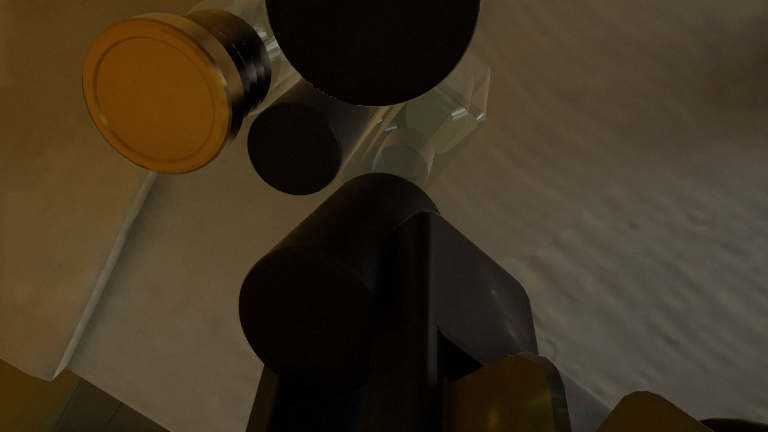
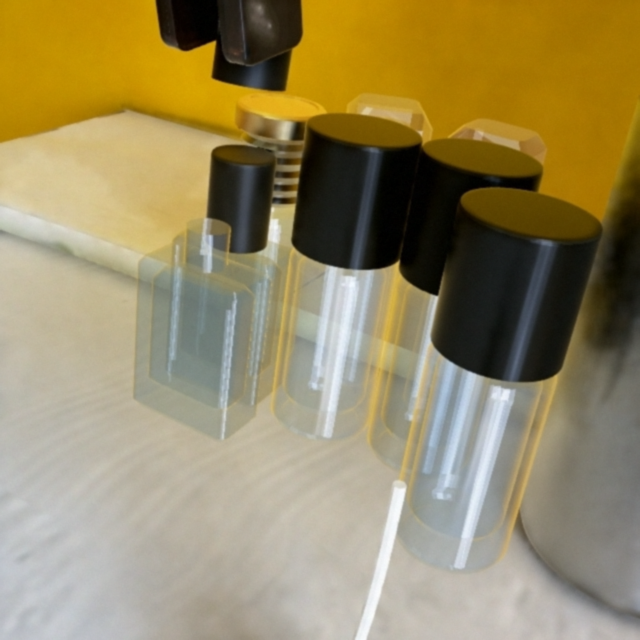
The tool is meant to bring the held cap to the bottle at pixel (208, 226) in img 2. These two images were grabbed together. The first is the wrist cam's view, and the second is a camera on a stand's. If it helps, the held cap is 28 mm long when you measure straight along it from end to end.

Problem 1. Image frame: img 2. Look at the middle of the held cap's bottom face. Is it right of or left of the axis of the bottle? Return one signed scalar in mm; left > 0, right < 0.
-7
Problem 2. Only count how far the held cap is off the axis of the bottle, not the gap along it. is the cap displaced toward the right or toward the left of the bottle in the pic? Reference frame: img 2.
toward the right
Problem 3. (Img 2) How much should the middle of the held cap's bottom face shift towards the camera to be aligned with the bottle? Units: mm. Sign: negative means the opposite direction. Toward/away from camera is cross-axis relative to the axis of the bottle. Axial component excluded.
-4
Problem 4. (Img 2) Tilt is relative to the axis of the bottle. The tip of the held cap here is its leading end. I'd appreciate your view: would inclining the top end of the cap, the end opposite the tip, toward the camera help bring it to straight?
Yes
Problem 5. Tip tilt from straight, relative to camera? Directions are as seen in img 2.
7.7° toward the camera.
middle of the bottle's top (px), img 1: (399, 171)
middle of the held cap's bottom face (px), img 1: (384, 232)
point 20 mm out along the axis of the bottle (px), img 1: (383, 211)
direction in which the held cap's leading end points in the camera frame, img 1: [0.31, -0.37, 0.88]
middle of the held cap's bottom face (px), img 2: (248, 83)
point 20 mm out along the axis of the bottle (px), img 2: (213, 157)
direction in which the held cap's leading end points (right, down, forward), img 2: [-0.18, 0.93, 0.33]
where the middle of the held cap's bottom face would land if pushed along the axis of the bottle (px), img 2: (234, 234)
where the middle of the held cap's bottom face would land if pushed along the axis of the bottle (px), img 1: (419, 141)
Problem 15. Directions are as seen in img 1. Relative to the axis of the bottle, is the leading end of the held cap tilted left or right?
right
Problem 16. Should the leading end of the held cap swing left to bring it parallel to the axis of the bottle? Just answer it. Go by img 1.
yes
